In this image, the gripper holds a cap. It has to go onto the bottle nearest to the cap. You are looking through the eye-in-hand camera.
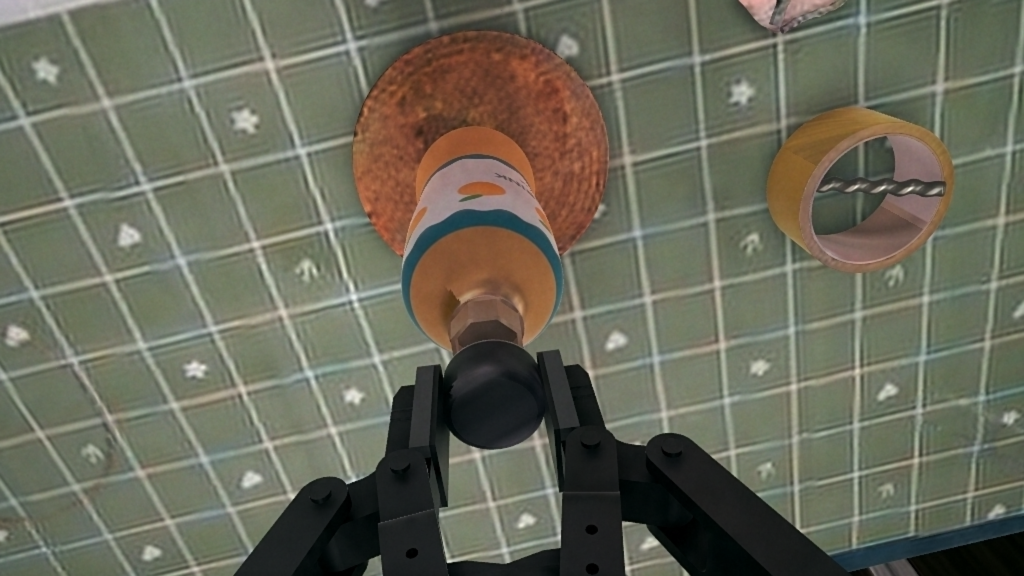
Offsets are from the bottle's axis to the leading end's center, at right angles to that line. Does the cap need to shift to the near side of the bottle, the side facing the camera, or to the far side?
near
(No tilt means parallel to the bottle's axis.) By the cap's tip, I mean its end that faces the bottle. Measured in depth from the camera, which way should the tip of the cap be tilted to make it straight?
Away from the camera
